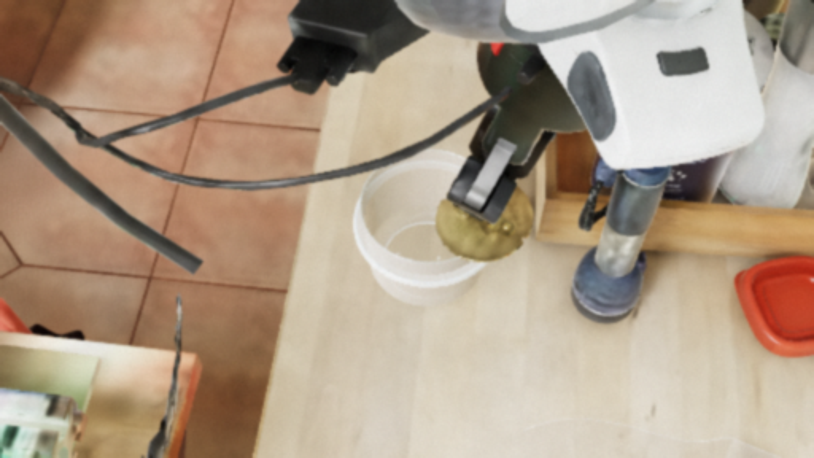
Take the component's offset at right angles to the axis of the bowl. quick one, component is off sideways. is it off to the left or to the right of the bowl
to the right
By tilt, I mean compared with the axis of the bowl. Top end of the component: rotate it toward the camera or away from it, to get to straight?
Away
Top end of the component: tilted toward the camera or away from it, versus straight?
Toward
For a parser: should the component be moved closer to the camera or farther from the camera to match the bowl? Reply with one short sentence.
It should be moved farther from the camera.
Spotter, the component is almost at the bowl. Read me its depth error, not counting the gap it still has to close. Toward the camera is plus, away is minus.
+12.4 mm
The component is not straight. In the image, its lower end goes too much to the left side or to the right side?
right
